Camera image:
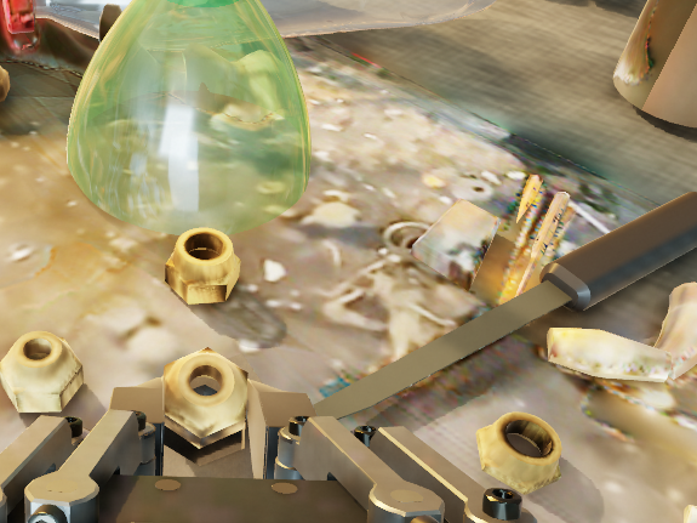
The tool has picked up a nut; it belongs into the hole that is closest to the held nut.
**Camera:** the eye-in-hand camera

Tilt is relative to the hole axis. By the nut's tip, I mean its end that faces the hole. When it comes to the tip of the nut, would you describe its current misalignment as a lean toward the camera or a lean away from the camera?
Away
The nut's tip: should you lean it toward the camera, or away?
toward
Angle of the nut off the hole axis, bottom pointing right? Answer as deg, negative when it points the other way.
-1
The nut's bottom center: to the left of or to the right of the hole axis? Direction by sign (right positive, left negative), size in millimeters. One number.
0
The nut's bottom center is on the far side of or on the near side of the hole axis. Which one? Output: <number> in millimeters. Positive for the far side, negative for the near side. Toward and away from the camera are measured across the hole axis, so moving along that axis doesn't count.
3
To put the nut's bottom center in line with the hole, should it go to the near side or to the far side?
Near side
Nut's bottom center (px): (202, 404)
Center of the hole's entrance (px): (202, 423)
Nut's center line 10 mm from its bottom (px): (204, 391)
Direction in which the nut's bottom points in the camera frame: [-0.03, 0.46, 0.89]
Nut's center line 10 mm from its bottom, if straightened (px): (204, 383)
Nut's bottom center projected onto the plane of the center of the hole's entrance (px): (201, 415)
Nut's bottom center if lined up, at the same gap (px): (203, 412)
